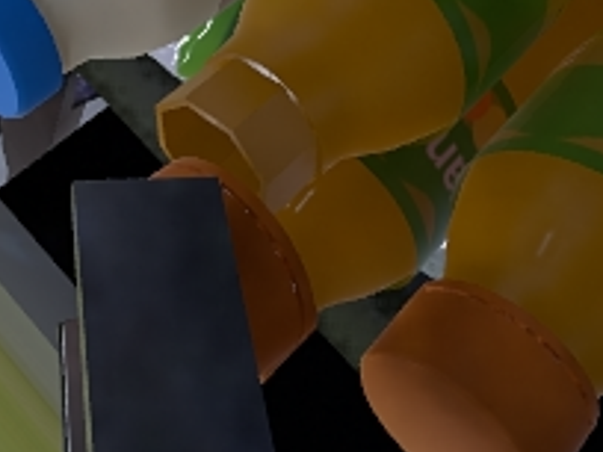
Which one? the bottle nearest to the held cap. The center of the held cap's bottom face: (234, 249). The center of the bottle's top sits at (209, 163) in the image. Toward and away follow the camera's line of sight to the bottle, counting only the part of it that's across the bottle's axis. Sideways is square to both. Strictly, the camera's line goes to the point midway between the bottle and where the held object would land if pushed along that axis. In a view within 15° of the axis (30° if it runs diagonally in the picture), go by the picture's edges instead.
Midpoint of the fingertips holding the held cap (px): (128, 267)
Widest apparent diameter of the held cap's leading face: 219 px
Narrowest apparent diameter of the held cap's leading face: 100 px
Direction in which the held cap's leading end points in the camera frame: [0.74, -0.43, 0.51]
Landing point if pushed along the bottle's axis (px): (280, 206)

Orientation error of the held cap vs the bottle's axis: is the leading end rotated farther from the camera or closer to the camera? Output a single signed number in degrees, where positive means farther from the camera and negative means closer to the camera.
4

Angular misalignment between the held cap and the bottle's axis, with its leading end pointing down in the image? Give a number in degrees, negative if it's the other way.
5

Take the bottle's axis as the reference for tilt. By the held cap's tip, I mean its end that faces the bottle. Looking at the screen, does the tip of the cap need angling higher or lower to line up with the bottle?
Higher

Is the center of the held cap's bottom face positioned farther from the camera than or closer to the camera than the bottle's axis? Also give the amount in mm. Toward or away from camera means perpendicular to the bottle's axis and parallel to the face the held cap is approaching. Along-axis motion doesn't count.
Closer, 8.9 mm

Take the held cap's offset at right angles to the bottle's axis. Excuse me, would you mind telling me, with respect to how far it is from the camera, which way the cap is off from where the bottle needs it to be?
Too near the camera
